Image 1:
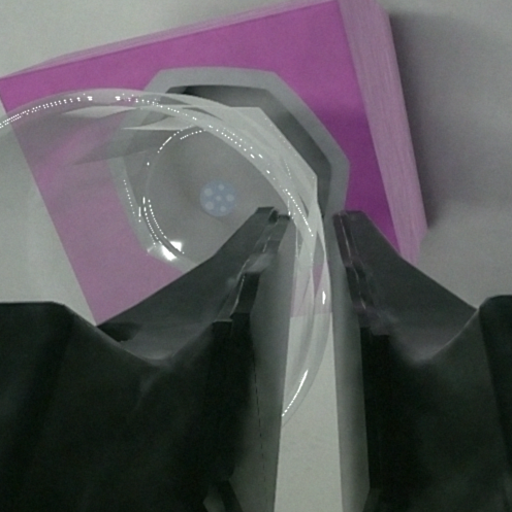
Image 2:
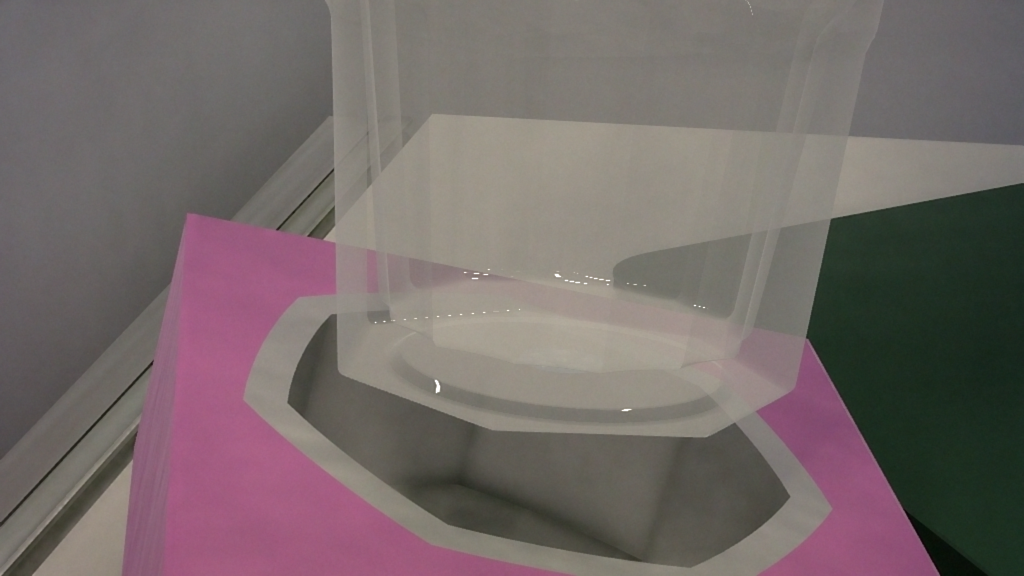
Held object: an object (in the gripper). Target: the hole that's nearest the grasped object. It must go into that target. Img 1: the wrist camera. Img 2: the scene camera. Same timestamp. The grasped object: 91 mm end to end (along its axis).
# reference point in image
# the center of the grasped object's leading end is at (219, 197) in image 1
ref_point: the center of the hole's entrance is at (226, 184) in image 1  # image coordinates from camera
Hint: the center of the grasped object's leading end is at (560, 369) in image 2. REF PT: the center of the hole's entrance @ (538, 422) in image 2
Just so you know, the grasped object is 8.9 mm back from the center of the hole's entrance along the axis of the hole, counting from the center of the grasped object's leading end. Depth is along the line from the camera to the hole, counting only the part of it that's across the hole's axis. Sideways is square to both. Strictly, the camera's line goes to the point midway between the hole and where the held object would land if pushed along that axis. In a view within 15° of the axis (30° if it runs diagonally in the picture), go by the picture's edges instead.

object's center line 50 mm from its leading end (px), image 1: (176, 241)
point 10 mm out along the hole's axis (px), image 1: (216, 196)
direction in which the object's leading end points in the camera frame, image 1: [0.01, -0.16, 0.99]
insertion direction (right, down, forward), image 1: [0.15, -0.34, 0.93]
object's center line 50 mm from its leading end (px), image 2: (593, 22)
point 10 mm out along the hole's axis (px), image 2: (556, 362)
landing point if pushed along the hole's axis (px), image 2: (544, 423)
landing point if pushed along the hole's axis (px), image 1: (228, 186)

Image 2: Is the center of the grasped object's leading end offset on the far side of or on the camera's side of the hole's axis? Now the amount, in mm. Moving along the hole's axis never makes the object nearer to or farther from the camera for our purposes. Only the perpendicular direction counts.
0 mm

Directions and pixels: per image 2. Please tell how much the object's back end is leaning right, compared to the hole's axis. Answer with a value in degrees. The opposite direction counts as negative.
-11

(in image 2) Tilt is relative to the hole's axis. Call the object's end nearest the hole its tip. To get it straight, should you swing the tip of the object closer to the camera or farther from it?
farther

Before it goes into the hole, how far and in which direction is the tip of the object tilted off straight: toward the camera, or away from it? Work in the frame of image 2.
7° toward the camera

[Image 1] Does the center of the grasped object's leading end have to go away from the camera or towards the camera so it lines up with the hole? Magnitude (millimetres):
0 mm

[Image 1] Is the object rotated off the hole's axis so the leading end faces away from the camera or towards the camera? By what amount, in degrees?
away, 13°

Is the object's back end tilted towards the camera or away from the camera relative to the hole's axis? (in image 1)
towards
